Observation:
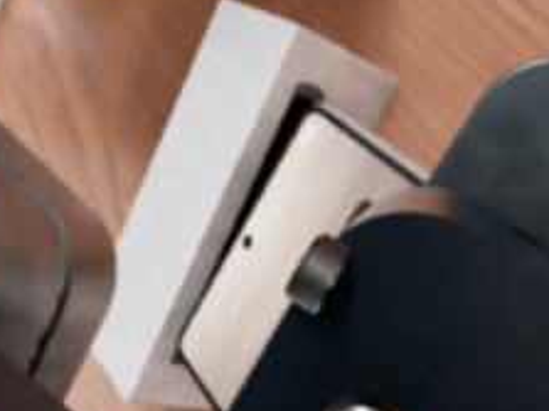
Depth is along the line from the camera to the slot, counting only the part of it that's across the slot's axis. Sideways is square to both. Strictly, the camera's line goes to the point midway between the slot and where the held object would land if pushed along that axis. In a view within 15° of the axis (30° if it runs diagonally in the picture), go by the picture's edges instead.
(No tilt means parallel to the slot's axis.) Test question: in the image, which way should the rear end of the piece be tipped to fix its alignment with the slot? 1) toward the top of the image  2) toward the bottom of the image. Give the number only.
1

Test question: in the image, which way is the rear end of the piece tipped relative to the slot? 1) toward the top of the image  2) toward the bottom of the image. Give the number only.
2

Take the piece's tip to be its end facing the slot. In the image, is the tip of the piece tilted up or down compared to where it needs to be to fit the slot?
up

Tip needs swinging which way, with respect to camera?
Away from the camera.

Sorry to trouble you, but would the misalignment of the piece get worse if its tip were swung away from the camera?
No

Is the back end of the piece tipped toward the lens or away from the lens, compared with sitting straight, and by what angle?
Away from the lens, 4°

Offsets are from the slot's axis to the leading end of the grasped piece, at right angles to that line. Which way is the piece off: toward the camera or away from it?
Toward the camera, 5.0 mm.

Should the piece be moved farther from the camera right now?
Yes

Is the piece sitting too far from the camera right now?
No
